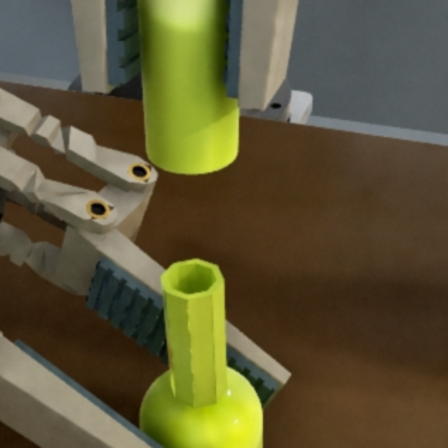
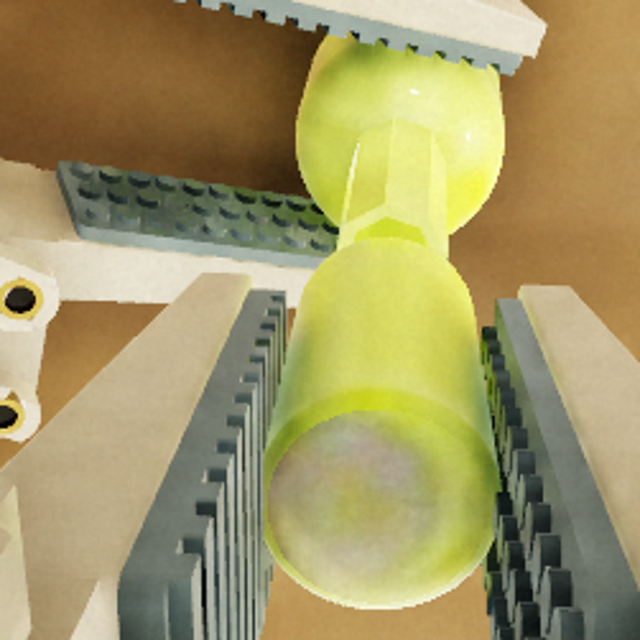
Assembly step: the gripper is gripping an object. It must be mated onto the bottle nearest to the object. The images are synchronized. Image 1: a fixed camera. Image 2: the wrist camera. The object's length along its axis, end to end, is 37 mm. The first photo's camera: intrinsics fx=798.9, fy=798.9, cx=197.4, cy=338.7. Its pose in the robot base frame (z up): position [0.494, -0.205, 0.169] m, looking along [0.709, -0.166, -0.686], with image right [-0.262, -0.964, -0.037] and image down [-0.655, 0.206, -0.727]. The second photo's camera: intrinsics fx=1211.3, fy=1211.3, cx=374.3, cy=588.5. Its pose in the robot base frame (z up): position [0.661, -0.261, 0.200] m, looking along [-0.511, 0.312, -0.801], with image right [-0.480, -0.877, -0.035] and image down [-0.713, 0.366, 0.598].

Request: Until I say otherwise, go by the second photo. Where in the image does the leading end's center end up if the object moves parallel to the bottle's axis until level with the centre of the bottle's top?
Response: (392, 224)

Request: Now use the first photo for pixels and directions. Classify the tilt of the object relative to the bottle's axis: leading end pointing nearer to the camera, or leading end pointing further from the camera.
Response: nearer

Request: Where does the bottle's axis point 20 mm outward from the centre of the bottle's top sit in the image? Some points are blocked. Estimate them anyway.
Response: (187, 194)

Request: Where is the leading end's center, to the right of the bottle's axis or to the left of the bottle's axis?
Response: right

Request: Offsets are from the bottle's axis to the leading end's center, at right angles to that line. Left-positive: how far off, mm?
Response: -1.2 mm

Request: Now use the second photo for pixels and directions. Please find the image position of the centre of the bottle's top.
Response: (390, 259)

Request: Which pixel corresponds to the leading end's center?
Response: (385, 322)

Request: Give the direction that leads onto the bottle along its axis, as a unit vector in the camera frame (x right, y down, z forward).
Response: [0.04, -0.60, 0.80]

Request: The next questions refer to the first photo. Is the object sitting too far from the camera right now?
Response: Yes

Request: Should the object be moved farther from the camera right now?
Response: No

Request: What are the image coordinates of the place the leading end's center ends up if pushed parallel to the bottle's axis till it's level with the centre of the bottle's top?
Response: (197, 265)

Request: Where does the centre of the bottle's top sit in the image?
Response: (192, 278)

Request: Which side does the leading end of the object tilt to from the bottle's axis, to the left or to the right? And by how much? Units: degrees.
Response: left, 2 degrees

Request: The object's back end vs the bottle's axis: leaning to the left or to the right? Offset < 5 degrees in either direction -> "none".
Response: none

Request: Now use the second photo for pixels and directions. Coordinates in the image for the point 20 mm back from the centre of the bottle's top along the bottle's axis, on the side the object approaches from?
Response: (385, 335)

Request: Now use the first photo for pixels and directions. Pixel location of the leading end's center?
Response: (192, 154)

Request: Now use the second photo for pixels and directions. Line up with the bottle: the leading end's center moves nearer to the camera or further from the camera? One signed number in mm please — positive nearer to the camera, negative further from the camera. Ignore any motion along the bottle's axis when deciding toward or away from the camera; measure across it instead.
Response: -4.1

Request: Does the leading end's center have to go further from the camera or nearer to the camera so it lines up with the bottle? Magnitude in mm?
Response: further, 4.1 mm

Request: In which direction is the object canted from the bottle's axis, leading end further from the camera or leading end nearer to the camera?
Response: further

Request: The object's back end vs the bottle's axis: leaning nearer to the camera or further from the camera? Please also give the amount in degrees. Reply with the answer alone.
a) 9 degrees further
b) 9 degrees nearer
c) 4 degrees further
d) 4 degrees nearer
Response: d
